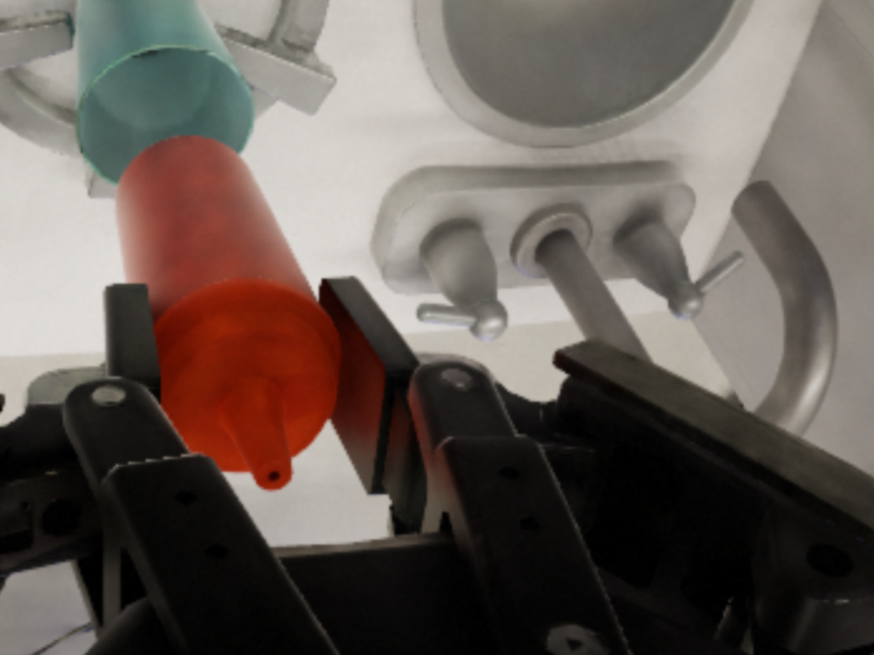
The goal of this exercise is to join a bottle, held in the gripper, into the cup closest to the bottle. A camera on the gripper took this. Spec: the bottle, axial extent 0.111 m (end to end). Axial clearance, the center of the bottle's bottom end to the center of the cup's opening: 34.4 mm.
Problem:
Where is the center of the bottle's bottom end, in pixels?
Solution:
(186, 203)
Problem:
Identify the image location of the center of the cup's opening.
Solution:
(166, 123)
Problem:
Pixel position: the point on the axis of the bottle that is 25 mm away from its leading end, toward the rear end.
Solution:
(199, 242)
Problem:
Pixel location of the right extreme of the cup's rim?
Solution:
(250, 99)
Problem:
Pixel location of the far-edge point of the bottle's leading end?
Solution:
(203, 266)
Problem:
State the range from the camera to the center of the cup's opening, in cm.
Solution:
26.8 cm
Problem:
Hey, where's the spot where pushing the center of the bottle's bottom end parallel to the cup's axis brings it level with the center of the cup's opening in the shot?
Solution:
(164, 123)
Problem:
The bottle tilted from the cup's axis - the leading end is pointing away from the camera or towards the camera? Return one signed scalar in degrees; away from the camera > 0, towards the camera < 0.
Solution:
19
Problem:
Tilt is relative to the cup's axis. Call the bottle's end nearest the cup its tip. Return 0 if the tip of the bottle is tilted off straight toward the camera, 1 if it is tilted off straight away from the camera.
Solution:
1
